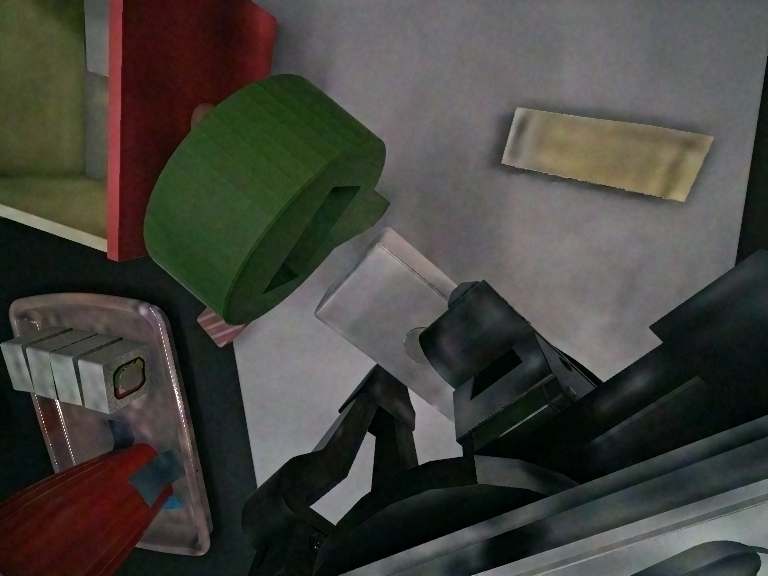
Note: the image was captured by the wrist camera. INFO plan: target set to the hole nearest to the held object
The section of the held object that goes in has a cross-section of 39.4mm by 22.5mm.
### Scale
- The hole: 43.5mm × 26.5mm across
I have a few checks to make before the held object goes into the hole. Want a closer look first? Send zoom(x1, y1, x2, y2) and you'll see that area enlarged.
zoom(220, 120, 480, 380)
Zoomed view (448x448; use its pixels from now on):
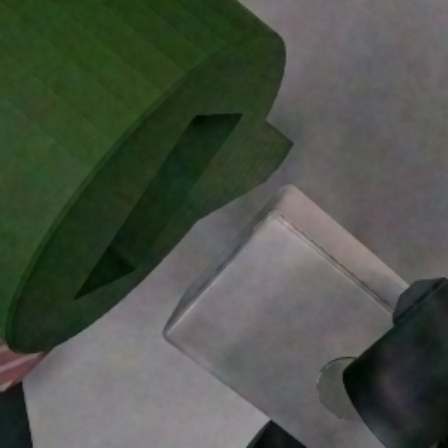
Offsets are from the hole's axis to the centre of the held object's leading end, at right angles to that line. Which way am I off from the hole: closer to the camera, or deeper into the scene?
Deeper into the scene.
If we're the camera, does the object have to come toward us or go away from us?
toward us
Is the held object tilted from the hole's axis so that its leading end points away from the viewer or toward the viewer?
Toward
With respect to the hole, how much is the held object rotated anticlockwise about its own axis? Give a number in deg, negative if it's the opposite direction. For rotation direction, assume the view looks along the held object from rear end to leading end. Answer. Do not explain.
1
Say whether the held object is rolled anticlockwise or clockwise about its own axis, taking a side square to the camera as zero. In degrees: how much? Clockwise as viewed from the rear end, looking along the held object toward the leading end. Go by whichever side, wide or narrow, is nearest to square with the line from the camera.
Anticlockwise, 24°
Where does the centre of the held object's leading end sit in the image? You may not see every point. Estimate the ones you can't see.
[222, 255]
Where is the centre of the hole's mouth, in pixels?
[160, 204]
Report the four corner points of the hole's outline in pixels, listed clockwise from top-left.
[194, 115], [244, 112], [136, 269], [71, 302]
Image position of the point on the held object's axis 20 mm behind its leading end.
[291, 311]
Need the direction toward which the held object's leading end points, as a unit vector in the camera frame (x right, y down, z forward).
[-0.76, -0.63, -0.19]
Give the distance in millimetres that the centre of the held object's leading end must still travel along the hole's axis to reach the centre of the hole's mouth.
13.4 mm
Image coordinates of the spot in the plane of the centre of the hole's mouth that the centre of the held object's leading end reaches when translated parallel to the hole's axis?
[175, 215]
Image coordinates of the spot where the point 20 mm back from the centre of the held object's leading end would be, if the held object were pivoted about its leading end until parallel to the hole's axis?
[292, 313]
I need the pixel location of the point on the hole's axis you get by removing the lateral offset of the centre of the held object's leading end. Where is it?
[213, 248]
